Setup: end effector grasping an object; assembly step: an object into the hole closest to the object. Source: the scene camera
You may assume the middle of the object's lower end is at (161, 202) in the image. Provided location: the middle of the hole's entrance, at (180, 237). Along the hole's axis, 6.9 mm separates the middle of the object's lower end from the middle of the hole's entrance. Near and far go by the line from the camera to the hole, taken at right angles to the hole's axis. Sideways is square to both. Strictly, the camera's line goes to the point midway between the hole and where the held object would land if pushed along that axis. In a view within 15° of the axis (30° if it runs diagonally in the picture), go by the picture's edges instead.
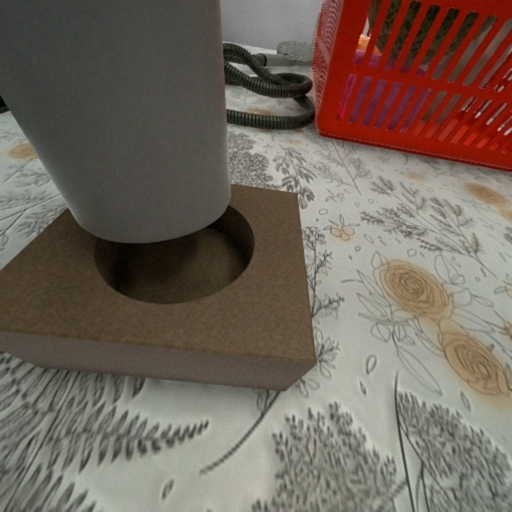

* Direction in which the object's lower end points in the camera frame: [-0.02, 0.75, 0.66]
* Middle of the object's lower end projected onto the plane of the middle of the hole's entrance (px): (164, 217)
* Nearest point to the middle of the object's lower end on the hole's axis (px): (178, 222)
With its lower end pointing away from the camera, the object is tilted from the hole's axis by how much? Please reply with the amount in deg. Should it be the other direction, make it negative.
-9
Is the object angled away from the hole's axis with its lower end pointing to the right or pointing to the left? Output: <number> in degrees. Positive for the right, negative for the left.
+2
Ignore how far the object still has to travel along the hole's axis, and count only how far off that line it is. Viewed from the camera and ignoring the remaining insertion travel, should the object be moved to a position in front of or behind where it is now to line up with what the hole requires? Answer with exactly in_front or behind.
in_front
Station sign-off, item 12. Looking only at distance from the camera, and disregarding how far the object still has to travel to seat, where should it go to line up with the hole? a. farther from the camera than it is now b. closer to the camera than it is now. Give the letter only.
b
